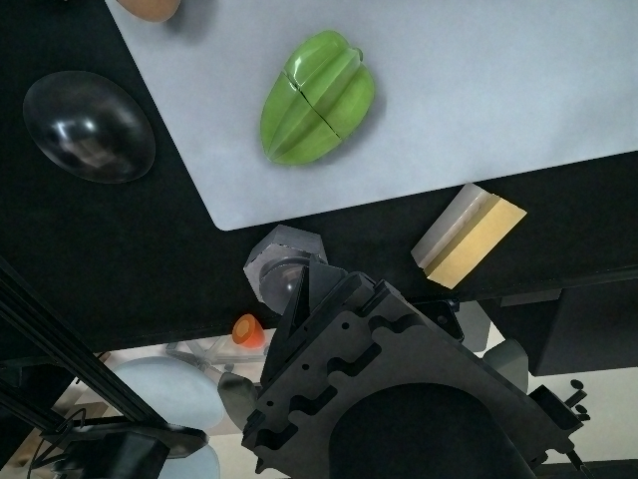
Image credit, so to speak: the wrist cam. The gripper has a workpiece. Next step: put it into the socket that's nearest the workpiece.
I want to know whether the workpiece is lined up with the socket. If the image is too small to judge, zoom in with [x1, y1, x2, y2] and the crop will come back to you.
[220, 180, 360, 320]
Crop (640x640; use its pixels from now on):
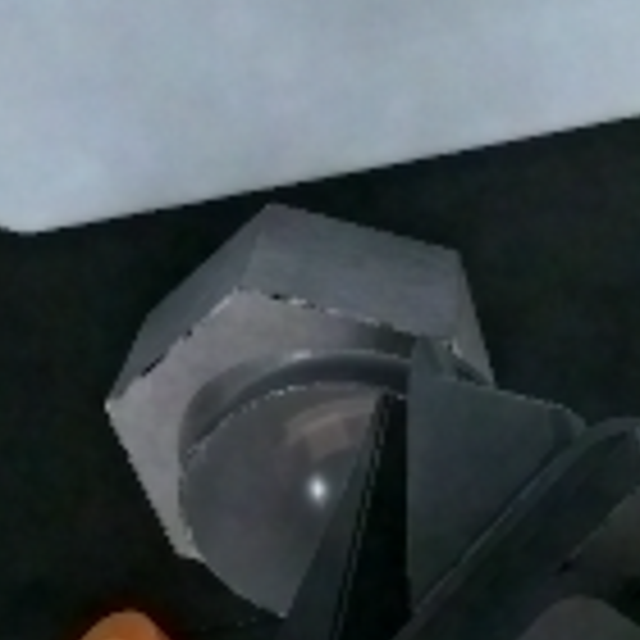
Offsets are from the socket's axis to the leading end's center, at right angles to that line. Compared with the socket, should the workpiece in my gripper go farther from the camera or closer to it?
It should go farther from the camera.
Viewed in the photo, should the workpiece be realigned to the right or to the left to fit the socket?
Left
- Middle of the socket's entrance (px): (307, 456)
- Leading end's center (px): (364, 408)
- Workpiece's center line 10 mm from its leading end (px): (358, 446)
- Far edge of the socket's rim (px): (291, 549)
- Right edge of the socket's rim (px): (435, 476)
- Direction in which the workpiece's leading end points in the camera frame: [0.03, -0.53, 0.85]
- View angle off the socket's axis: 41 degrees
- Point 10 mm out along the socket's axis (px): (299, 492)
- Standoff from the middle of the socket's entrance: 7.8 mm
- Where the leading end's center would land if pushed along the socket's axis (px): (368, 381)
